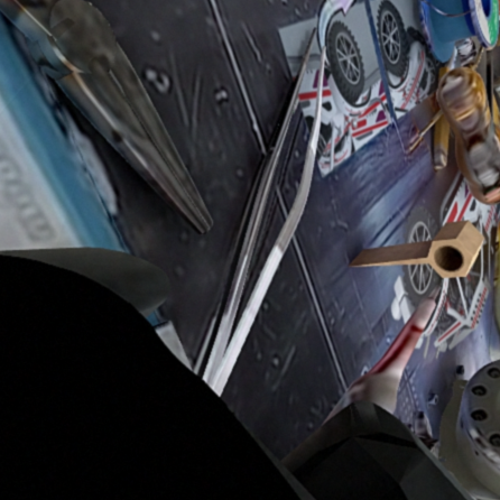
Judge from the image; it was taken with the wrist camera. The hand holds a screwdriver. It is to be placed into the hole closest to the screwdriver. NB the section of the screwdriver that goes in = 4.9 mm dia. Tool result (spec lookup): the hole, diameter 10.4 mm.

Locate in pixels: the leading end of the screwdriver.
(438, 286)
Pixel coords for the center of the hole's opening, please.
(449, 259)
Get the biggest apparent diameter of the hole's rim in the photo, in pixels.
28 px
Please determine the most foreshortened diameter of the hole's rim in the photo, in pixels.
23 px
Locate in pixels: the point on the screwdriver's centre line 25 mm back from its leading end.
(414, 327)
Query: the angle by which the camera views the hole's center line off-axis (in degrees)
33°
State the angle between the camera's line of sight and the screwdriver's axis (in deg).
36°
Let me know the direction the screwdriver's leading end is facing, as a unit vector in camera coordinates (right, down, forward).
[0.45, -0.52, 0.73]
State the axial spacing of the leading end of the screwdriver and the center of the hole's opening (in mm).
21 mm
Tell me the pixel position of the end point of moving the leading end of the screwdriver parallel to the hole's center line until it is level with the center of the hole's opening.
(456, 258)
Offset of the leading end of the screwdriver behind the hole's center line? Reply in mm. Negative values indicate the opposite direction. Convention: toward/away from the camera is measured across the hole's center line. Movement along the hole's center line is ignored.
-2
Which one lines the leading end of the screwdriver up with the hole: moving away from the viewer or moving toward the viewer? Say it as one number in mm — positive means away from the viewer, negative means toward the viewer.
2
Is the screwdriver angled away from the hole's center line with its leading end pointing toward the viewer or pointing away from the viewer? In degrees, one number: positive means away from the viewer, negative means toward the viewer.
0
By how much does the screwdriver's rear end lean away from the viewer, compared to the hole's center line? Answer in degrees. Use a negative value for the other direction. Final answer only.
0
